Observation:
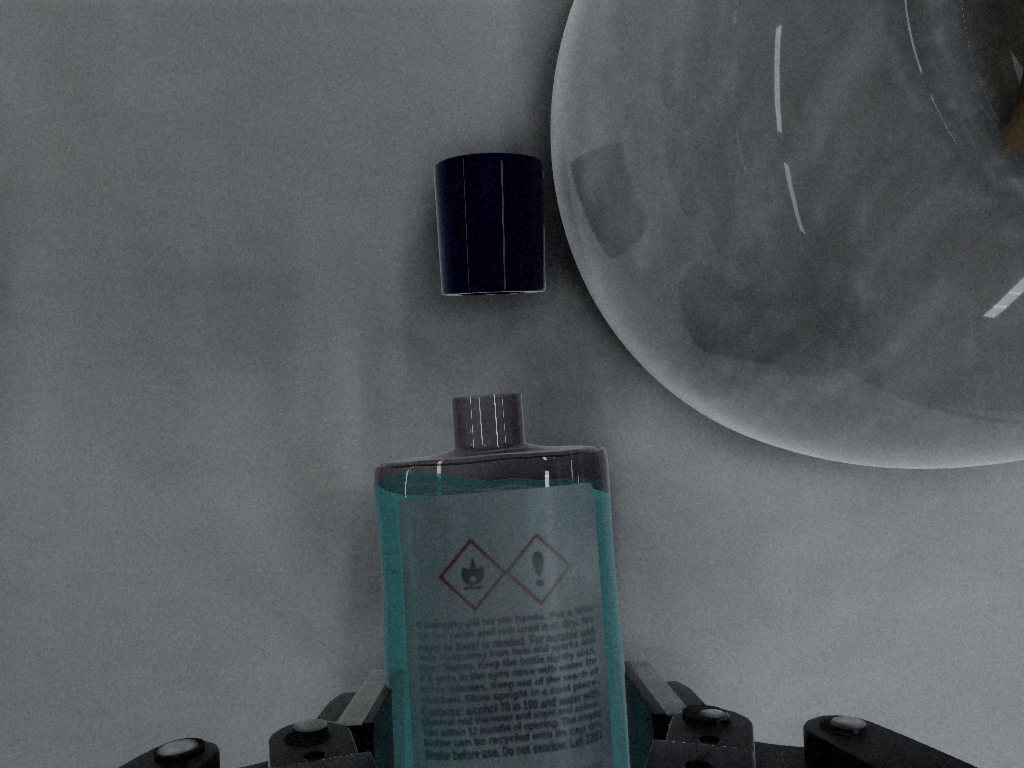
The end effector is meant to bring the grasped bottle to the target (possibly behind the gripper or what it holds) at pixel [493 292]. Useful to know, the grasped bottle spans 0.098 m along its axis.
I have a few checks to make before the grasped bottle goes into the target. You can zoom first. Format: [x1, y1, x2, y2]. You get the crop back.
[240, 228, 780, 768]
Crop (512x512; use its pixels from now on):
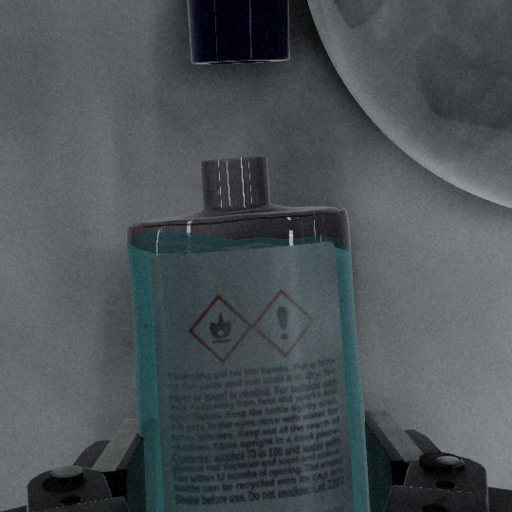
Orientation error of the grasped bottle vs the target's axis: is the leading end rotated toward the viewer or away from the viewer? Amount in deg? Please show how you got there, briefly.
If it were straight, the grasped bottle would be seen about 96° from end-on
It's seen about 88° from end-on
Its rear end leans 96 - 88 = 8° toward the viewer, so its leading end points away from the viewer
Answer: away, 8 degrees
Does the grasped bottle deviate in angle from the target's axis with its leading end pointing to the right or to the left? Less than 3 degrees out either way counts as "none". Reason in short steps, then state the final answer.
Leading end at [233, 159]
50 mm back along its center line: [250, 385]
If it were straight, that would be at [246, 373]
The difference has a component of 2.9 px to the right
At about 4.42 px/mm, that's 2.9 / 4.42 = 0.7 mm
Its rear end leans asin(0.7 / 50) = 1° that way, so its leading end points to the left
Answer: none
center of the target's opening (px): [240, 61]
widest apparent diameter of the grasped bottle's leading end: 67 px
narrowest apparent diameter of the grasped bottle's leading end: 3 px
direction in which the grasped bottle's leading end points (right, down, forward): [-0.07, -1.00, 0.05]
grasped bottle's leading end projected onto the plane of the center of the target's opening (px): [227, 61]
